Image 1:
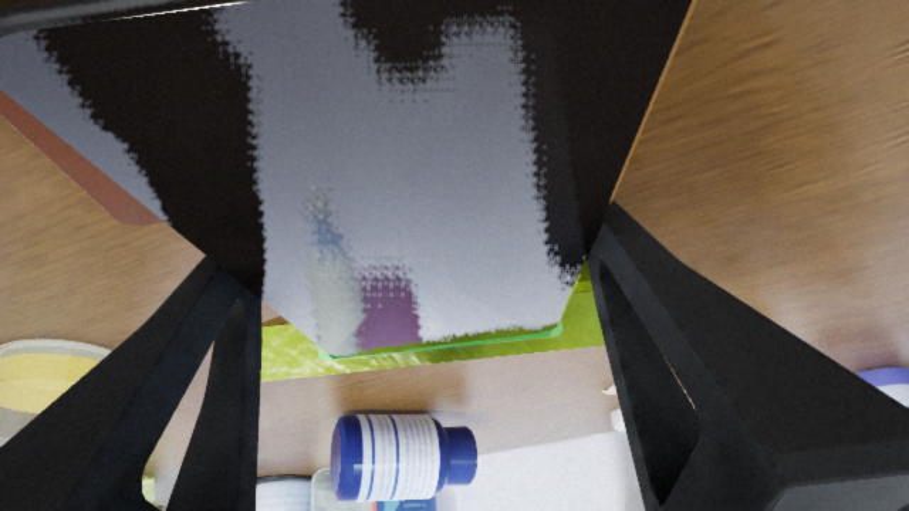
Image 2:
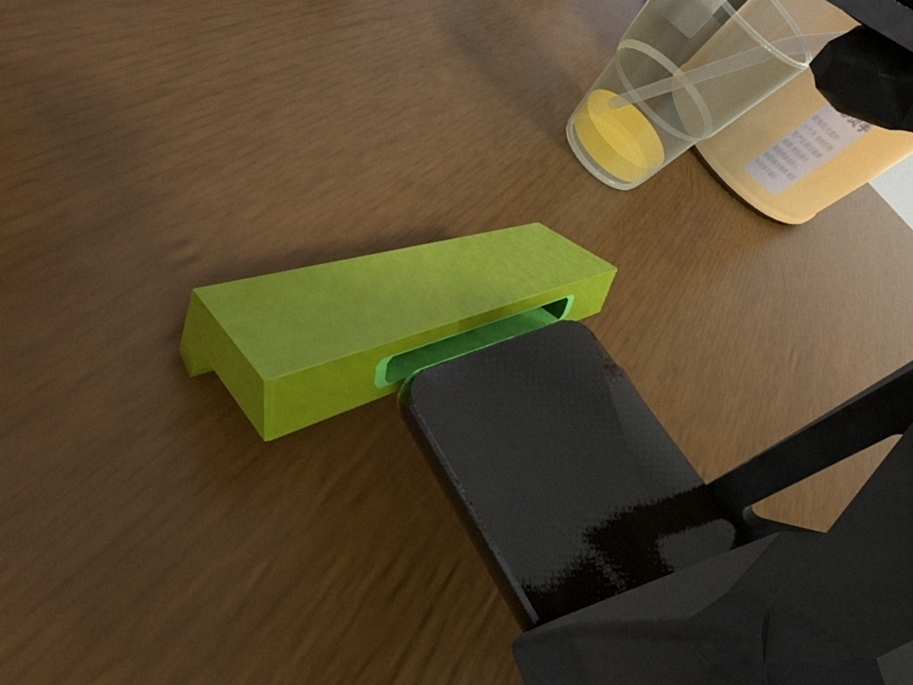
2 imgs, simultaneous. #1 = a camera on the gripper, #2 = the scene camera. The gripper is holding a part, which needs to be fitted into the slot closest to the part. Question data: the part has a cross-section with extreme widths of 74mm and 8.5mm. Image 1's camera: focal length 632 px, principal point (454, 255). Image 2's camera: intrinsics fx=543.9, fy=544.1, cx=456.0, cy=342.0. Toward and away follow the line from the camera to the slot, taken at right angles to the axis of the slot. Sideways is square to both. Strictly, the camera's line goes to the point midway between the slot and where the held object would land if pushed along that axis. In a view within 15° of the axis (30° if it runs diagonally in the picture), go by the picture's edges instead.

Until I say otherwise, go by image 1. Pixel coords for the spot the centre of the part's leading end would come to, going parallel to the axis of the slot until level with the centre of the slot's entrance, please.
(444, 331)
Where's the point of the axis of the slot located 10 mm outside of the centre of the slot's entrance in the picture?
(436, 338)
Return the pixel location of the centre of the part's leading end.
(443, 332)
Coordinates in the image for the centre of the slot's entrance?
(438, 334)
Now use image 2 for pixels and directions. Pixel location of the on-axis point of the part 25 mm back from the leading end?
(540, 418)
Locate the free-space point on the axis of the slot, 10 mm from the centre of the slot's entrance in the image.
(511, 353)
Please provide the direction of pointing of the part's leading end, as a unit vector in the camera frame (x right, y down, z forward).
[-0.51, -0.80, 0.32]
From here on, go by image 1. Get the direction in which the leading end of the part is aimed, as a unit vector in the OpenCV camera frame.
[0.06, 0.34, 0.94]
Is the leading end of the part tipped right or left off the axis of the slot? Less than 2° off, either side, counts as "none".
none
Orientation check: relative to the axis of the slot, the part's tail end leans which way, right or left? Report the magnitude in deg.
1° left
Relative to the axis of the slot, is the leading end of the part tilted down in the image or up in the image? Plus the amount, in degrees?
21° down
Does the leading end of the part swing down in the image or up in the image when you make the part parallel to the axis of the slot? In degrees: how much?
21° up
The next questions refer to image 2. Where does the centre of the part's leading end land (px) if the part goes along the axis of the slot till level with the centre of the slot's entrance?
(483, 339)
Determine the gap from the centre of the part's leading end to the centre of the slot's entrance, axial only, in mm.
4.3
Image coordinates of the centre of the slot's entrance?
(488, 335)
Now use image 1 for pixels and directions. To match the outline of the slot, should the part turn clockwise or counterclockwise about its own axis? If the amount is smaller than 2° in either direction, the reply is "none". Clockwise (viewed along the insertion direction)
none
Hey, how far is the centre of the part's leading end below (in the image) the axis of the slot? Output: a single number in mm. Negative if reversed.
-1.0
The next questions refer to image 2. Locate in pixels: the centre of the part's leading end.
(493, 346)
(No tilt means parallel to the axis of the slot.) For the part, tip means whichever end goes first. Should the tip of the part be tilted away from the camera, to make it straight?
Yes
